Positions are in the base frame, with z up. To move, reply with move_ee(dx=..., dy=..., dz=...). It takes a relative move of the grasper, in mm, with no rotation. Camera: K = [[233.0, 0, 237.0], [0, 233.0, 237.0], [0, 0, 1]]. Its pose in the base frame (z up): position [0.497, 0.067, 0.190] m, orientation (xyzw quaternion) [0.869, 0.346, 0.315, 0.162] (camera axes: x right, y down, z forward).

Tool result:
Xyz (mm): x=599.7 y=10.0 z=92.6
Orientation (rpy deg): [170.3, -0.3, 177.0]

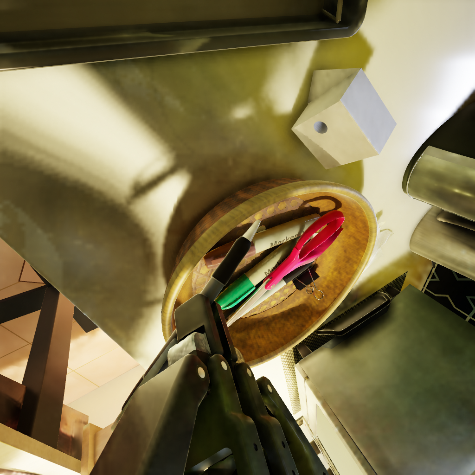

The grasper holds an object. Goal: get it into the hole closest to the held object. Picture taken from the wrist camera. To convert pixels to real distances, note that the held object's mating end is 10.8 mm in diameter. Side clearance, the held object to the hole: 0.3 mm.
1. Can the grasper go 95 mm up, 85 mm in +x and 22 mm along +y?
move_ee(dx=85.0, dy=22.0, dz=95.0)
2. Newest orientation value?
[170.3, -0.3, 177.0]
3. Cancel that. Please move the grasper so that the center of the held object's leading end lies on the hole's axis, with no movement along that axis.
move_ee(dx=4.2, dy=-1.5, dz=-4.1)
